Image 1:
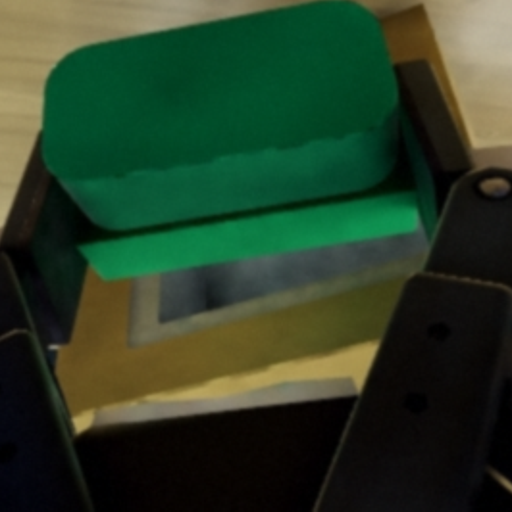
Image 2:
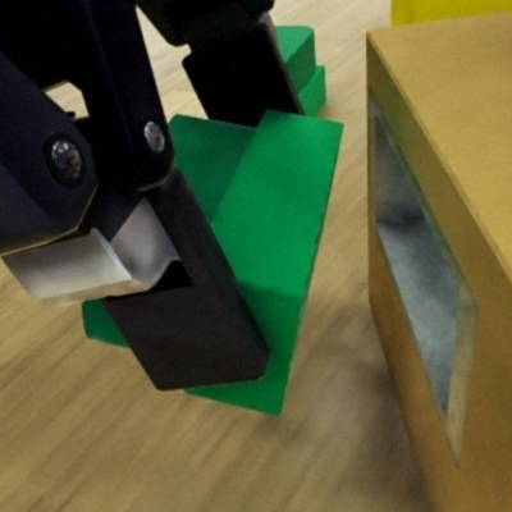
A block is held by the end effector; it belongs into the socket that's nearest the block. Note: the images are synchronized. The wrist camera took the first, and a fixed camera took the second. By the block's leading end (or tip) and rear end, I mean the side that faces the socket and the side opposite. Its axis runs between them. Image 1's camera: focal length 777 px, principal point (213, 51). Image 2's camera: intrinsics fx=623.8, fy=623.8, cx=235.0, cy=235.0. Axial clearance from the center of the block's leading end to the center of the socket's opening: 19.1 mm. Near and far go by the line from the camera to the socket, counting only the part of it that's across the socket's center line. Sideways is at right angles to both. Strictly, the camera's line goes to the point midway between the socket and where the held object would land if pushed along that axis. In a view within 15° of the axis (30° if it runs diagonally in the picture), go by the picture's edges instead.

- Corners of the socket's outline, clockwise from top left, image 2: (375, 113), (460, 291), (446, 422), (375, 223)
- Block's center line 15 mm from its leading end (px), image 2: (246, 238)
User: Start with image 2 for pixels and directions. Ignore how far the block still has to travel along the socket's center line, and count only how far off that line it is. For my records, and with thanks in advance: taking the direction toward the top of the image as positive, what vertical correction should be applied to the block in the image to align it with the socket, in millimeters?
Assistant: -1.2 mm
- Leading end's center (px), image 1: (247, 185)
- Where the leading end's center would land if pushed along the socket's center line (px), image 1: (284, 231)
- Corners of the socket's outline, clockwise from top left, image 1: (162, 206), (407, 126), (440, 247), (158, 325)
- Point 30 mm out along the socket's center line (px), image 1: (225, 148)
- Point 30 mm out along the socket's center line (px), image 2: (265, 264)
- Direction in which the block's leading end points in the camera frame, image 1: [0.19, 0.57, 0.80]
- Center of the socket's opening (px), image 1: (284, 224)
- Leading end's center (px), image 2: (316, 253)
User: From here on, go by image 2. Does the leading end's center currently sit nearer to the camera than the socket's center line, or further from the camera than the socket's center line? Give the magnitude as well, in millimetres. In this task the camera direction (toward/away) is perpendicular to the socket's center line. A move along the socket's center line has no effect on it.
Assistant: 1.4 mm nearer
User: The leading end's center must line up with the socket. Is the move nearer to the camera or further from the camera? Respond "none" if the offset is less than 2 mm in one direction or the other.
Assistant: none
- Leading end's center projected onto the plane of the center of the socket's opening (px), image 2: (407, 242)
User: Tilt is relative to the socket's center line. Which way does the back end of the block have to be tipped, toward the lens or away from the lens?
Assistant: Toward the lens
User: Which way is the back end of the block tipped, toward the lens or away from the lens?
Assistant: Away from the lens
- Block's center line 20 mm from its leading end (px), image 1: (231, 140)
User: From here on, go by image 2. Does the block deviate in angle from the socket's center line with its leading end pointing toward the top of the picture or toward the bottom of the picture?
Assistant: Down
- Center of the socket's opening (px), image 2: (406, 248)
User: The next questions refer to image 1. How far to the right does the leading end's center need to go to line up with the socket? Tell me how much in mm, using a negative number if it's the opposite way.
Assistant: 1.1
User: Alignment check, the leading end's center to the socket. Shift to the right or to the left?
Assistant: Right
